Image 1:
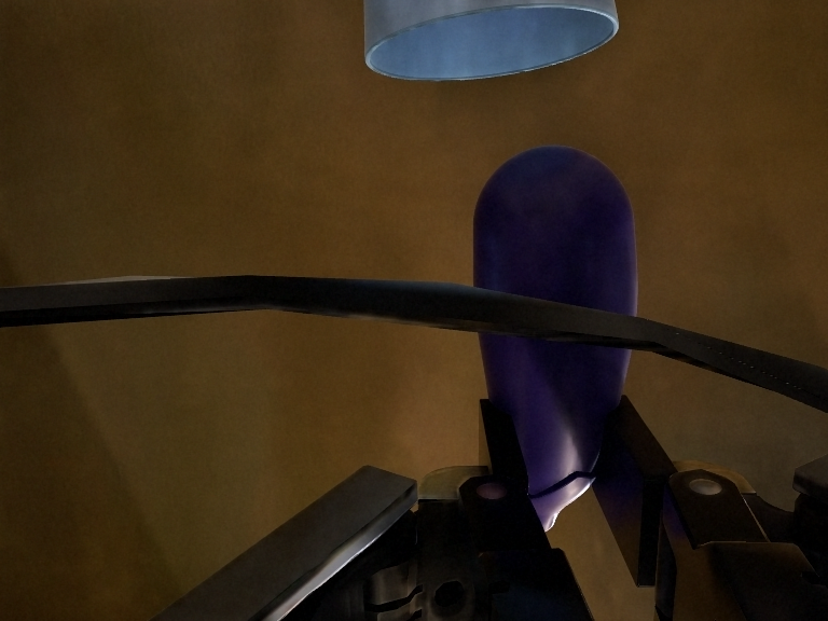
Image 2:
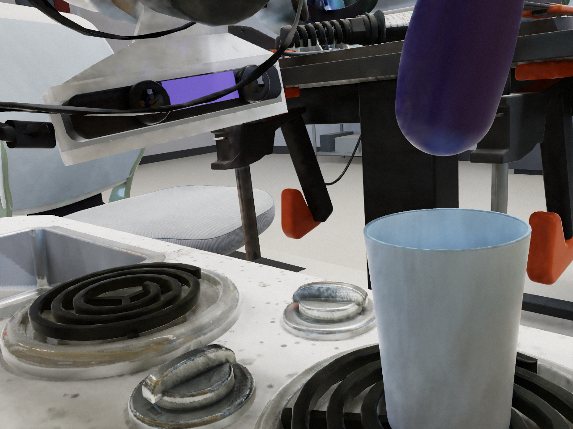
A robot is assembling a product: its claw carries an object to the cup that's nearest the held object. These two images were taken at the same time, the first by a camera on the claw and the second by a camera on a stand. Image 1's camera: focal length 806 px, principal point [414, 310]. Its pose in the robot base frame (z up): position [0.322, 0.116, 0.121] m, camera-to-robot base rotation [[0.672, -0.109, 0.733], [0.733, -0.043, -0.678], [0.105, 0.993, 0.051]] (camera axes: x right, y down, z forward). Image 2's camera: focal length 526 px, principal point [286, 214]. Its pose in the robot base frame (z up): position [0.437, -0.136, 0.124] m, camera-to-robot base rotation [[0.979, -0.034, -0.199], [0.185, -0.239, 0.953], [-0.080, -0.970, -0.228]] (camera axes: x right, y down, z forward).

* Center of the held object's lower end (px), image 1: [548, 146]
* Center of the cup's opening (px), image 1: [490, 48]
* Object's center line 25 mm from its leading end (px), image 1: [551, 275]
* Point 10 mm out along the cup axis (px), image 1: [495, 100]
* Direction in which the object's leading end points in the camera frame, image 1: [-0.08, -0.92, -0.37]
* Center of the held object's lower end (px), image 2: [434, 152]
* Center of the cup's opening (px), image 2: [443, 226]
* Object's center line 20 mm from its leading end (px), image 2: [451, 90]
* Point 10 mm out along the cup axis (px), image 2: [443, 194]
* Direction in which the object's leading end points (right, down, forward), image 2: [-0.10, 0.87, 0.48]
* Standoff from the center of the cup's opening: 21.0 mm
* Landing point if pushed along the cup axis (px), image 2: [435, 217]
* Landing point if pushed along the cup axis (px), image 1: [537, 30]

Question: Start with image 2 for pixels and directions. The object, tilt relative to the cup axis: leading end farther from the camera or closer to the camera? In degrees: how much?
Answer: 13° farther

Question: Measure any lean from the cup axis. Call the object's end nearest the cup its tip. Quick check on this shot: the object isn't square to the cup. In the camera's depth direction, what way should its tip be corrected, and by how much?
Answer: Toward the camera, 13°

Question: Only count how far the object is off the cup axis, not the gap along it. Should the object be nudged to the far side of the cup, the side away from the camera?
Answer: No

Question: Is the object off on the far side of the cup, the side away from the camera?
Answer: Yes

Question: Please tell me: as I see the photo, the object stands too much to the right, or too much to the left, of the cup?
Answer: Too much to the left

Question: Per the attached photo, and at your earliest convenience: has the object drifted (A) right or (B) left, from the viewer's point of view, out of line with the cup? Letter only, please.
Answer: B

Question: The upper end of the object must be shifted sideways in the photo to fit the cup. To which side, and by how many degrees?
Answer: Left, 14°

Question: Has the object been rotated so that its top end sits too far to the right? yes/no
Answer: yes

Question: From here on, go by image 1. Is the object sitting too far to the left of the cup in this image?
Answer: No
